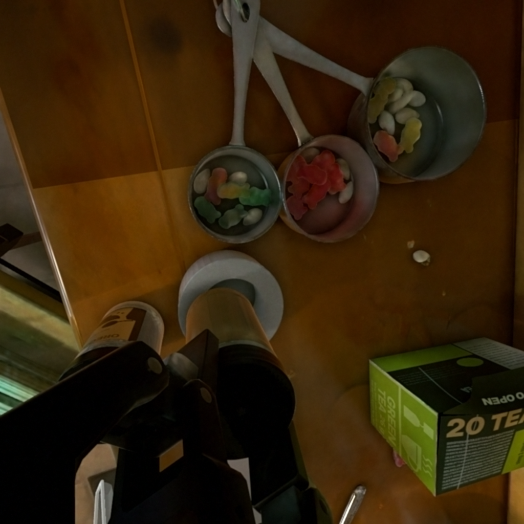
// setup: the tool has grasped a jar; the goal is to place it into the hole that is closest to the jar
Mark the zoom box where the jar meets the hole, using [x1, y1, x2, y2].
[140, 270, 340, 470]
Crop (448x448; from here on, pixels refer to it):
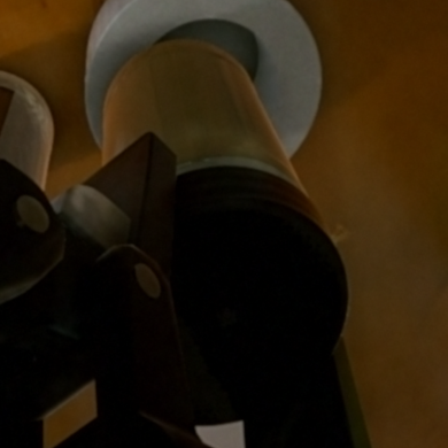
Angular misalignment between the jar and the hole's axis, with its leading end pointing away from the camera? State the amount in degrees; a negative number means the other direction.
-2.1
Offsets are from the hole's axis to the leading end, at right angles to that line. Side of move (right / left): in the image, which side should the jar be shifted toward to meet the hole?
Right
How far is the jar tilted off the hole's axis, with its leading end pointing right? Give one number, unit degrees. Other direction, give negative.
2.1
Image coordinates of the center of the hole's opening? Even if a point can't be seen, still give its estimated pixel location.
(208, 90)
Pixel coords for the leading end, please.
(180, 108)
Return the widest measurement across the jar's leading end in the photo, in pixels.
150 px
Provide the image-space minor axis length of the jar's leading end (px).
135 px
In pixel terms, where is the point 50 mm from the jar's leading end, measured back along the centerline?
(200, 198)
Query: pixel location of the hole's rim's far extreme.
(231, 153)
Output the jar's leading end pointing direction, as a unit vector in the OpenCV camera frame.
[-0.21, -0.23, 0.95]
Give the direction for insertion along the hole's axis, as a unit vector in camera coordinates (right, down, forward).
[-0.24, -0.19, 0.95]
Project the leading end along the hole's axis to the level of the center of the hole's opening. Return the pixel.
(178, 102)
